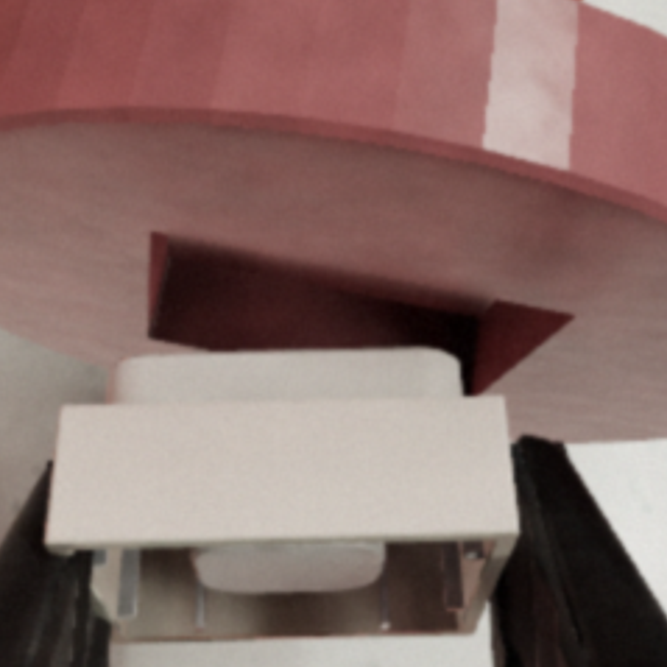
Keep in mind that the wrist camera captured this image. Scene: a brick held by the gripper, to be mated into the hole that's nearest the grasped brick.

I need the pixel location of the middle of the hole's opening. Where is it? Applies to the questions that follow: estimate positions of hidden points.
(334, 328)
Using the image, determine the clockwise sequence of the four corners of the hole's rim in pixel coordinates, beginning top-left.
(150, 230), (577, 315), (471, 401), (147, 338)
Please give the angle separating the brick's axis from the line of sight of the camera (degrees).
70
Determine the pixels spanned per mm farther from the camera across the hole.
3.1
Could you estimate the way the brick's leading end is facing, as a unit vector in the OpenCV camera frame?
[-0.02, -0.79, 0.61]
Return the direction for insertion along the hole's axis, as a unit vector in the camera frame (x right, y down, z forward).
[0.16, -0.86, 0.48]
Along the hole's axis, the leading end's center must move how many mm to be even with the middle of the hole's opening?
8 mm
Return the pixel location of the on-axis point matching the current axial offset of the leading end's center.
(320, 418)
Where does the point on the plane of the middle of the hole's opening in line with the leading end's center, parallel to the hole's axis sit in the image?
(302, 323)
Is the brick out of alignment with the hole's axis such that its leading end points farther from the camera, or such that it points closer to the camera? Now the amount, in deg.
9° farther
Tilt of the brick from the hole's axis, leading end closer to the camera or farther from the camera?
farther
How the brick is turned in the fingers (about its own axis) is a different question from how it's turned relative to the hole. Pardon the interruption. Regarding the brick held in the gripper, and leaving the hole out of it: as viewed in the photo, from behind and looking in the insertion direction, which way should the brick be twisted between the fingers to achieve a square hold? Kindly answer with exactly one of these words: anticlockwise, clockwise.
clockwise
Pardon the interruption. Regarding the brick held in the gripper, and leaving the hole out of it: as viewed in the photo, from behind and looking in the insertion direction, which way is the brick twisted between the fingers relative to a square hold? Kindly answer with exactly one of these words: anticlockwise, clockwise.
anticlockwise
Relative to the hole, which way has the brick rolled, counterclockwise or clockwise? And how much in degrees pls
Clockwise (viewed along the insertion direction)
9° counterclockwise
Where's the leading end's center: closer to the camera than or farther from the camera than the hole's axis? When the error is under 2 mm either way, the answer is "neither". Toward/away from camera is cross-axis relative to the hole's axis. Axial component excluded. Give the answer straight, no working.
neither
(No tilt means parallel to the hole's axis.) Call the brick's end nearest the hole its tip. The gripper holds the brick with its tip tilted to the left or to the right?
The tip is tilted to the left.
